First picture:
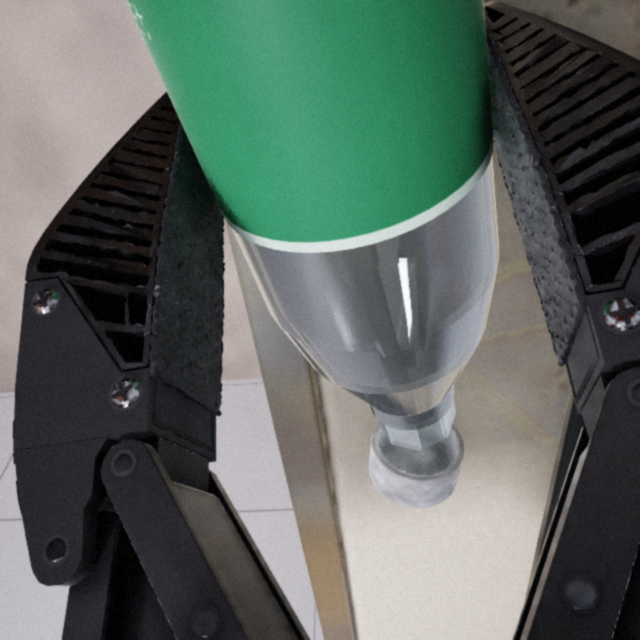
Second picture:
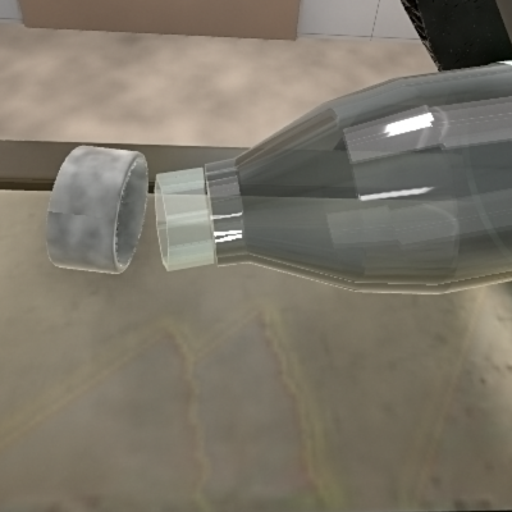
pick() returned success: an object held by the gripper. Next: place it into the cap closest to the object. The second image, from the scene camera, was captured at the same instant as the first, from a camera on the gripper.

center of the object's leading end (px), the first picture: (416, 417)
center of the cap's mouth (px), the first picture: (417, 441)
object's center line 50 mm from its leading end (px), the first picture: (387, 305)
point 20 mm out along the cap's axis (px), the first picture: (425, 397)
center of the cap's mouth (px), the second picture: (132, 211)
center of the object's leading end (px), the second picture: (162, 222)
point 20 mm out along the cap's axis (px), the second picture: (214, 221)
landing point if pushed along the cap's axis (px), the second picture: (134, 219)
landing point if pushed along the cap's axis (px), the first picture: (414, 432)
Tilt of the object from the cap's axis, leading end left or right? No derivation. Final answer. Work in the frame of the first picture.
right
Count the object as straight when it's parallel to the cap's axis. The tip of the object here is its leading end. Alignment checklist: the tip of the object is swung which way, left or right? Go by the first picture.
right
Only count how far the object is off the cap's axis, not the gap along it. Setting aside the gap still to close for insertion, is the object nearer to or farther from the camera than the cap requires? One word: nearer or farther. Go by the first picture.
farther
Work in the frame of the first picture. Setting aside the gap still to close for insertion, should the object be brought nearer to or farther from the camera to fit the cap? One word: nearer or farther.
nearer
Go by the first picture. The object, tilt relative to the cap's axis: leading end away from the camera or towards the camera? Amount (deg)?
away, 9 degrees
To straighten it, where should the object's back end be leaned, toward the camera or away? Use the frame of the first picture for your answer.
It should be leaned away from the camera.
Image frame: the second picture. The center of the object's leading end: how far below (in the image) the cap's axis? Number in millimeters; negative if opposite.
1.7
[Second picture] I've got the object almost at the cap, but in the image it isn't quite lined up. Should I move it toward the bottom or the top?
top
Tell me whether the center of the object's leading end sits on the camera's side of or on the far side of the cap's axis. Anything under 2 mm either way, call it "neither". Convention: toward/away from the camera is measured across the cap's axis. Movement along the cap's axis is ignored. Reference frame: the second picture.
far side
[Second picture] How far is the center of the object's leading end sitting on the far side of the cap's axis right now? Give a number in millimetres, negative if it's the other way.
3.4
